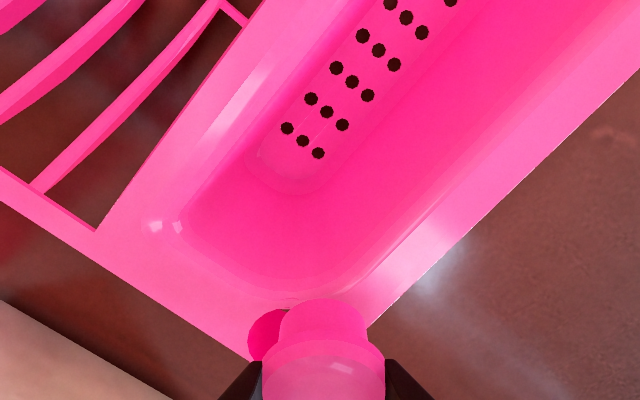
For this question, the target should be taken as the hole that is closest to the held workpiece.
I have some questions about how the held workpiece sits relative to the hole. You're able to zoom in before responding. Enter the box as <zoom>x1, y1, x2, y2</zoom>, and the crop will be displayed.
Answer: <zoom>210, 160, 450, 400</zoom>
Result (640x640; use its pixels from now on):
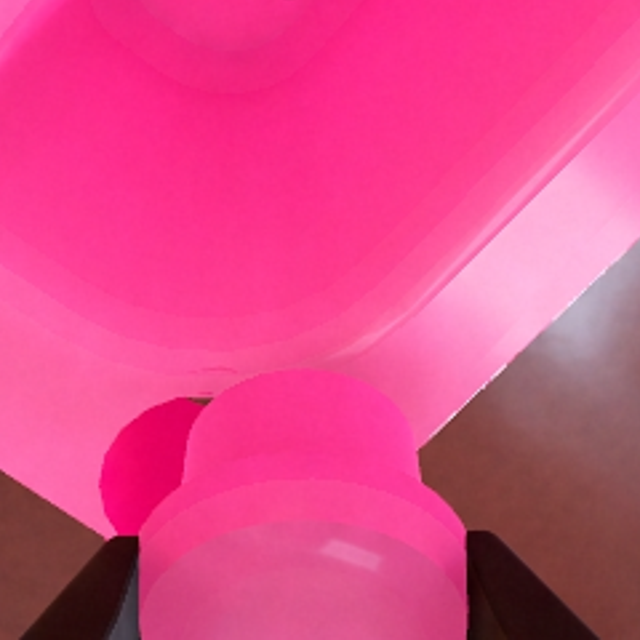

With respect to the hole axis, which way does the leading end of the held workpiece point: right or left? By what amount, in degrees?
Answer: 0°

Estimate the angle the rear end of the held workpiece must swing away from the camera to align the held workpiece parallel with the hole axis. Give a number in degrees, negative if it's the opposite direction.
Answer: -9

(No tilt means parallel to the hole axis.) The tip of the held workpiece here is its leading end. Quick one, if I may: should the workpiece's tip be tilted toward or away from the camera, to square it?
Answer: Away

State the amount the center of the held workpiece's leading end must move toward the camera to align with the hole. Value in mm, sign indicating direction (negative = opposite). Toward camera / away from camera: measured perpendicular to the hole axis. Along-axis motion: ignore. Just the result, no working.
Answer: -9.0

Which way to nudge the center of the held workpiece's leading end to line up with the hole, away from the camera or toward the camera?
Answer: Away
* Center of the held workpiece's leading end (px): (301, 456)
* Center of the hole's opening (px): (217, 488)
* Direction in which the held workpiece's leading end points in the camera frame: [0.00, -0.50, 0.87]
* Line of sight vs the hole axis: 38°
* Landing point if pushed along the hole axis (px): (300, 417)
